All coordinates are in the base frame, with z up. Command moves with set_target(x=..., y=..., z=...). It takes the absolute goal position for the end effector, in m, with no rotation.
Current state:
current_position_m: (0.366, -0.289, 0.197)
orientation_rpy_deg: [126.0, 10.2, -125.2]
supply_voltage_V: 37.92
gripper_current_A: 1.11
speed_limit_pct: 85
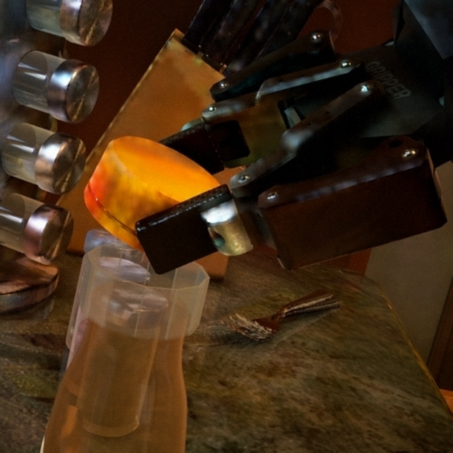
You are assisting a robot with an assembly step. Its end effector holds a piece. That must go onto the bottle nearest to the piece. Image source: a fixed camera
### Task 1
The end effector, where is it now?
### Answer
(0.366, -0.289, 0.197)
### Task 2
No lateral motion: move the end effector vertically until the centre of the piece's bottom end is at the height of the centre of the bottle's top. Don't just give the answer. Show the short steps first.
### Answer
Now at (0.366, -0.289, 0.197)
Move by (0.000, 0.000, -0.013)
x: 0.366 + 0.000 = 0.366
y: -0.289 + 0.000 = -0.289
z: 0.197 - 0.013 = 0.184
So: set_target(x=0.366, y=-0.289, z=0.184)
